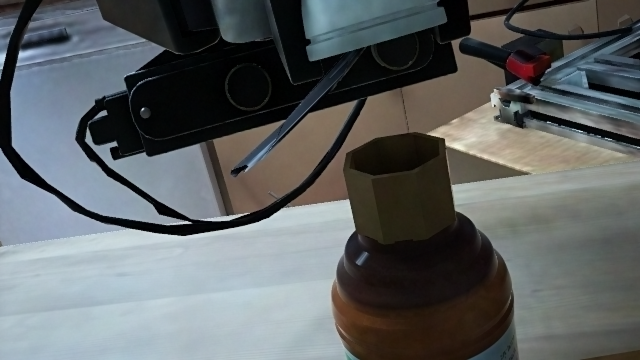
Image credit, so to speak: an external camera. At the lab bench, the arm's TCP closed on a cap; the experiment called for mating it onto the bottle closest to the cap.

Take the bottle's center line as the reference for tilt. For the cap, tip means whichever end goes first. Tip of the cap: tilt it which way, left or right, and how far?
5° to the left

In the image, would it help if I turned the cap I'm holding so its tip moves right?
No

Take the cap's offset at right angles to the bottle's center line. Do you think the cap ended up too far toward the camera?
Yes

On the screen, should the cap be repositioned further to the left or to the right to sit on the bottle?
It should be repositioned further to the left.

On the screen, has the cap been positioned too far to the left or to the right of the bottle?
It has been positioned too far to the right.

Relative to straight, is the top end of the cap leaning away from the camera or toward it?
It leans 14 degrees away from the camera.

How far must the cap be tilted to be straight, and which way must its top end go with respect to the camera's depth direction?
14 degrees, top end toward the camera

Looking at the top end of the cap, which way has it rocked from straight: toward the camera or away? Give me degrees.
Away from the camera, 14°
